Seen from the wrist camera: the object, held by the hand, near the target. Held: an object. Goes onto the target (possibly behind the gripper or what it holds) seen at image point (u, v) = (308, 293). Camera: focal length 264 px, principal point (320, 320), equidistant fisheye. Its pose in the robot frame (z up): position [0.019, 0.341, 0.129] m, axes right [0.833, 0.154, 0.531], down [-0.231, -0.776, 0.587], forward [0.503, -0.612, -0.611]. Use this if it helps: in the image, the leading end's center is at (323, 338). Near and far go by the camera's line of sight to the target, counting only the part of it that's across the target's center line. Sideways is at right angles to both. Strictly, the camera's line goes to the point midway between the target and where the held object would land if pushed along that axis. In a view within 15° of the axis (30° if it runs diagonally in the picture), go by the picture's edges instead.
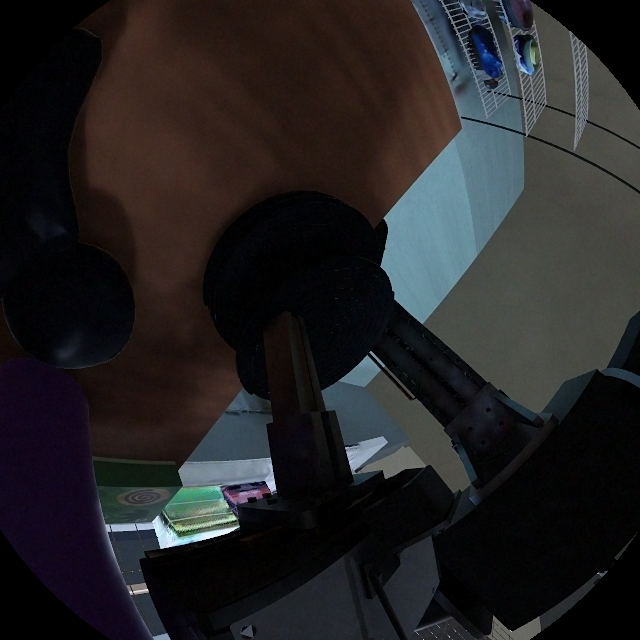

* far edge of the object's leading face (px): (350, 365)
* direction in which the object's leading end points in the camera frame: [-0.53, -0.60, 0.60]
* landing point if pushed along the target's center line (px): (309, 322)
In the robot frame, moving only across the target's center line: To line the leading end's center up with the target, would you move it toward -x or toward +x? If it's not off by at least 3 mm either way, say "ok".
-x
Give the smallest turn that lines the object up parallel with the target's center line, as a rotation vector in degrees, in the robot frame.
[-1, 0, 0]
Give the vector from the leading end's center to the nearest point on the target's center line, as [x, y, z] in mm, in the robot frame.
[-3.9, 24.8, 0.0]
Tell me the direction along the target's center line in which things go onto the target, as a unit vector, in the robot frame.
[0.00, 0.00, -1.00]
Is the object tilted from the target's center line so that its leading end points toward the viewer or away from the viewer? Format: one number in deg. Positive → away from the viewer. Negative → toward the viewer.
-0.8
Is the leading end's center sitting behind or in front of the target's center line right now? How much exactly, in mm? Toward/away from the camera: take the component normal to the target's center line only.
behind, 21.6 mm
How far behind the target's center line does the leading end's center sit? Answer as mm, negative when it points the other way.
21.6
